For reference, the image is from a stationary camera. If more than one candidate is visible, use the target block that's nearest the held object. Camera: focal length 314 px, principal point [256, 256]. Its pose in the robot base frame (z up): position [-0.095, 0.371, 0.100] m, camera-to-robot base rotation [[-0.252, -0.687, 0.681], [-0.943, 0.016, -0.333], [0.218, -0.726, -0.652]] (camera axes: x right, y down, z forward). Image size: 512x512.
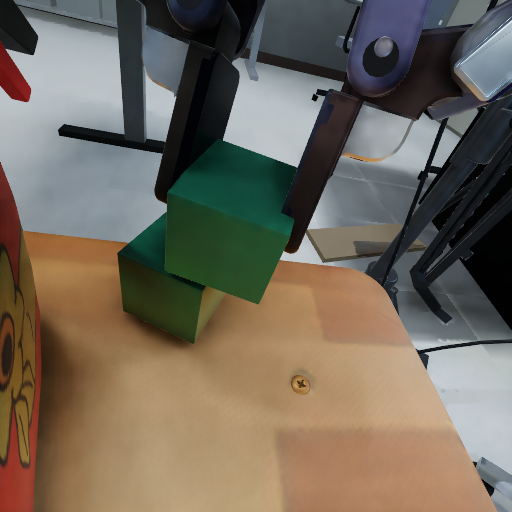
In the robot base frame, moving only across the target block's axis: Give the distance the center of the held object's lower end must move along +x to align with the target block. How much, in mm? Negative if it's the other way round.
+8.2
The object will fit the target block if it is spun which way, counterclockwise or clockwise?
clockwise
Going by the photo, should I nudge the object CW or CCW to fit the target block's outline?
Nudge it 7° CW.
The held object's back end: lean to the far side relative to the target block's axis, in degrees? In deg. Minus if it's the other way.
-7
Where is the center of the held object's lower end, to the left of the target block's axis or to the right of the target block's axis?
right
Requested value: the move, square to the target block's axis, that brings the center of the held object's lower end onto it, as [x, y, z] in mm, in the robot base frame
[8.2, 12.7, 0.0]
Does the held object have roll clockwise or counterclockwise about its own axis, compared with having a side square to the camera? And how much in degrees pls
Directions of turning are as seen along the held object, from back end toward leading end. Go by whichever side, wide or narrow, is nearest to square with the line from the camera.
clockwise, 8°
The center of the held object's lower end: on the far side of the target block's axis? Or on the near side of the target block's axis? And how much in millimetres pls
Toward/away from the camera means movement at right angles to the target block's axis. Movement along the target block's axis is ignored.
near side, 5.0 mm
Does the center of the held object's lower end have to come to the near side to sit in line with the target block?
no
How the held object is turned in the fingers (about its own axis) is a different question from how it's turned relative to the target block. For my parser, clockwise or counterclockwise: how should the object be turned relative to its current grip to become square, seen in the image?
clockwise
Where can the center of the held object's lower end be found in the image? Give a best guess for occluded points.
[227, 254]
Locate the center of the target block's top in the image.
[183, 244]
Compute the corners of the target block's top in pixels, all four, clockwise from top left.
[115, 252], [168, 208], [240, 238], [202, 291]
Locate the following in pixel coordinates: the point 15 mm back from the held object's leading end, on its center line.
[235, 220]
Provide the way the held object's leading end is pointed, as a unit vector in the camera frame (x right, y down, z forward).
[-0.23, 0.64, 0.73]
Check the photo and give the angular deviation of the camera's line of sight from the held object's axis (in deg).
41°
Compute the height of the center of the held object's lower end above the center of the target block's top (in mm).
3.2 mm
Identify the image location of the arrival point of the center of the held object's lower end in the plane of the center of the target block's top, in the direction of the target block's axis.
[225, 261]
